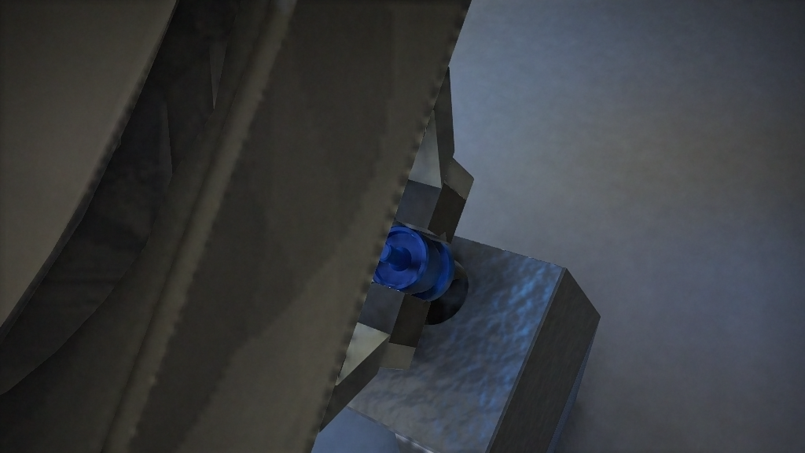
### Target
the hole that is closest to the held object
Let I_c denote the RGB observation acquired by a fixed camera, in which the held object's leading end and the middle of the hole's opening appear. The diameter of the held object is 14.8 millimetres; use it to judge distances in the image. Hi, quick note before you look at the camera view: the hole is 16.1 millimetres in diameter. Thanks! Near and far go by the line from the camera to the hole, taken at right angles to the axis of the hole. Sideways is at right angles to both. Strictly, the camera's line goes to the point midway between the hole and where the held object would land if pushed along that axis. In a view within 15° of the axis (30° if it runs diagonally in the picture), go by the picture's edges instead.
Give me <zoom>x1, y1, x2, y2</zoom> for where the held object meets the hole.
<zoom>330, 190, 510, 370</zoom>
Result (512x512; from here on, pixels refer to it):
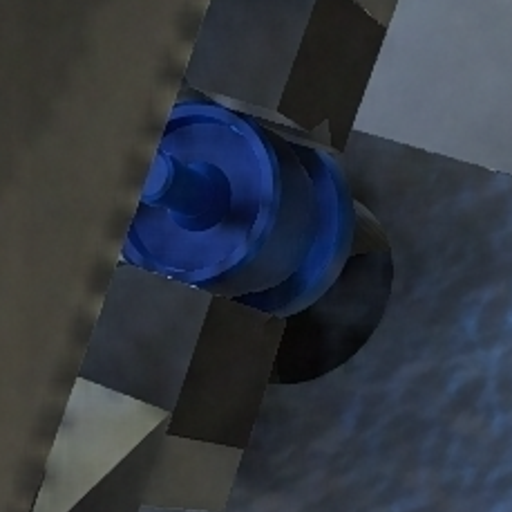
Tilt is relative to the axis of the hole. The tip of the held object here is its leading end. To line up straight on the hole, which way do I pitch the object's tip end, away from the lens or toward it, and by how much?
Toward the lens, 12°
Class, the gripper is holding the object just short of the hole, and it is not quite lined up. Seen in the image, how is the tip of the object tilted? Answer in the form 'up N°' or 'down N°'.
up 7°
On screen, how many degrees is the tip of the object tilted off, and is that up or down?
7°, up
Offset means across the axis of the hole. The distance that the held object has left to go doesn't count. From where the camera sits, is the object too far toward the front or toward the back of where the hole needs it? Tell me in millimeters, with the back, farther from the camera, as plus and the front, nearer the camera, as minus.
+3.5 mm
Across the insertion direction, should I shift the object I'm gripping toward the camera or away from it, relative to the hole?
I should shift it toward the camera.
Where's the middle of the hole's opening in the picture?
(297, 285)
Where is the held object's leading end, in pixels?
(267, 226)
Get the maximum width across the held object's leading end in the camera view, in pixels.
191 px
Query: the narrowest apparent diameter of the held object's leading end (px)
172 px
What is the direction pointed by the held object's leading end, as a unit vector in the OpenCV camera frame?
[0.38, 0.22, 0.90]
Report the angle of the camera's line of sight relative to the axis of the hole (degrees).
33°
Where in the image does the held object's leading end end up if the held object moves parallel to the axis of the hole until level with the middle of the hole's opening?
(285, 242)
